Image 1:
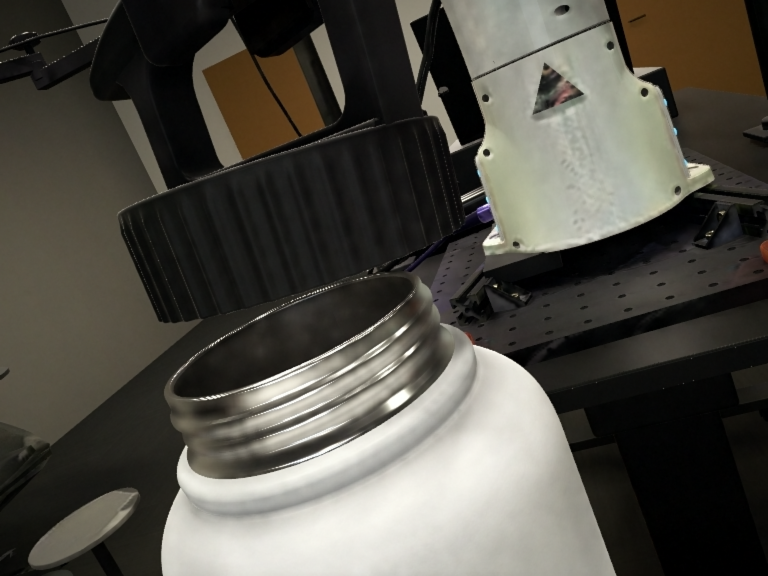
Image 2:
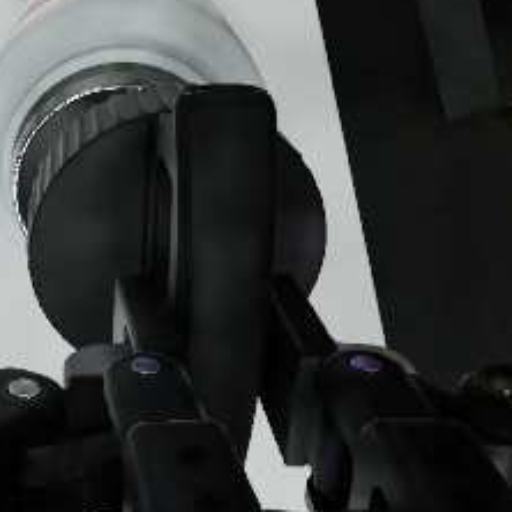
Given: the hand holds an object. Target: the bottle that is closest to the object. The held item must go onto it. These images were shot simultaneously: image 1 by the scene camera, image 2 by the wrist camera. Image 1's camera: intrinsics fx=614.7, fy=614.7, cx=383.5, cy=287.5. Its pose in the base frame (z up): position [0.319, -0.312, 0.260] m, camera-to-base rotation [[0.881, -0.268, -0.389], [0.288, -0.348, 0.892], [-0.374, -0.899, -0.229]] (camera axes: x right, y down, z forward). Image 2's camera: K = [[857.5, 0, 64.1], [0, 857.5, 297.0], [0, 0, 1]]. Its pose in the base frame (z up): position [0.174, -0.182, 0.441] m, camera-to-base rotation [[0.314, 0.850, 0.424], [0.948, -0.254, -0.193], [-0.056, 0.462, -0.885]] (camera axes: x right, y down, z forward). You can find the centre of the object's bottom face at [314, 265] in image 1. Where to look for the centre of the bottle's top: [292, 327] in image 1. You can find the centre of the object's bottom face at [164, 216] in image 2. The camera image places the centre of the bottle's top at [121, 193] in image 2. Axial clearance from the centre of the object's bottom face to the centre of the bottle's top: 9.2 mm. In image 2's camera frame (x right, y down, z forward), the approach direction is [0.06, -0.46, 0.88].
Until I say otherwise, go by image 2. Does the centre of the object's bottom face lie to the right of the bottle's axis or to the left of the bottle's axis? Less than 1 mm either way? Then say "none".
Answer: Right

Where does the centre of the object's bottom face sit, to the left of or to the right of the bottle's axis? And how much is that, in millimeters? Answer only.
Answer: 10.5 mm right

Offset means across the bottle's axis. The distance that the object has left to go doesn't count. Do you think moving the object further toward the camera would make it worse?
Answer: No

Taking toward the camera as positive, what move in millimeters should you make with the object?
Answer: 3.4 mm

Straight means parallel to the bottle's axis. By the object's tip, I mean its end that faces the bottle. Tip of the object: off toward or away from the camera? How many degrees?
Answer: Toward, 2°

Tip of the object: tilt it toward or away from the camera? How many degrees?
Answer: Away, 2°

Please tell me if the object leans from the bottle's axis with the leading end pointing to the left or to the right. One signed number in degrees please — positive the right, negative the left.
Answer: -6

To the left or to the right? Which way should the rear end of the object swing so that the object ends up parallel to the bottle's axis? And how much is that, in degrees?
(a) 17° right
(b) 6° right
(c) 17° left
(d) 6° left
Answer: d

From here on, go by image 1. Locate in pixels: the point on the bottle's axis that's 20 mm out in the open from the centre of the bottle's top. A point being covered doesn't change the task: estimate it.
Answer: [252, 240]

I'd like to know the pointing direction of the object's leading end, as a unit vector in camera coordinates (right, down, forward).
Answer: [0.29, 0.94, 0.18]

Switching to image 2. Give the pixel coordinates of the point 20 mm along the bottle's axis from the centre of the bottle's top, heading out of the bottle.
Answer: [121, 223]

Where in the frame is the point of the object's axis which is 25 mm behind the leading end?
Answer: [180, 261]

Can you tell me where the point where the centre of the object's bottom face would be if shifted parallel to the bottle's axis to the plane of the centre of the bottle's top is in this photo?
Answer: [162, 202]

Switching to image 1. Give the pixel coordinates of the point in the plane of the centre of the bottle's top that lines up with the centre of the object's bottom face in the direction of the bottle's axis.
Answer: [331, 303]

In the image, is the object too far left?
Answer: No

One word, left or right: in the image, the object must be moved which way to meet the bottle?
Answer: left

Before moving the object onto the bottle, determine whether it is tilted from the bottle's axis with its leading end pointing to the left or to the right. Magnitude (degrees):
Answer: 5° left

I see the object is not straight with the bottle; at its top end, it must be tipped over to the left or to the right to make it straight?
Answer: It must be tipped to the left.

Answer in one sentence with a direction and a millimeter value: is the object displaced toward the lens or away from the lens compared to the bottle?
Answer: It is displaced 5.3 mm away from the lens.
